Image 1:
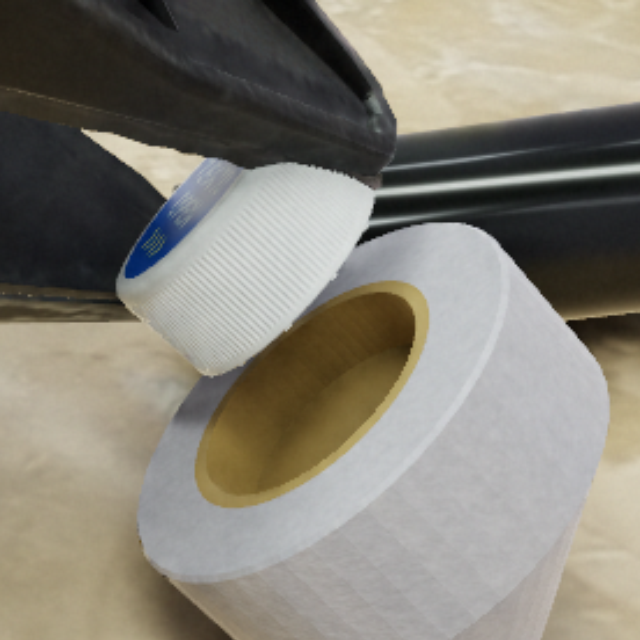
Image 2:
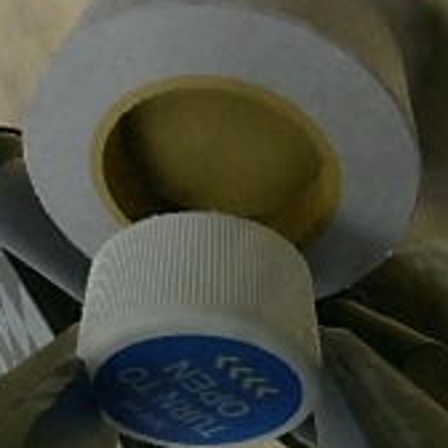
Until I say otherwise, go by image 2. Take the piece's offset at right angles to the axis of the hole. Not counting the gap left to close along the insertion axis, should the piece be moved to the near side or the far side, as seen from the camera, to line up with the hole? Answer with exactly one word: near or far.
near

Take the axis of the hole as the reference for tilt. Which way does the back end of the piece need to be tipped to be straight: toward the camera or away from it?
The back end needs to be tipped toward the camera.

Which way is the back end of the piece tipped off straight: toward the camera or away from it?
The back end is tipped away from the camera.

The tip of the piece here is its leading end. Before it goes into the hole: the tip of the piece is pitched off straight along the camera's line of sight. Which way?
Toward the lens

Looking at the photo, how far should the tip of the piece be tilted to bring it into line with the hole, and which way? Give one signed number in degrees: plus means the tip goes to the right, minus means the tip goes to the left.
8°

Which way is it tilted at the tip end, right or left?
left
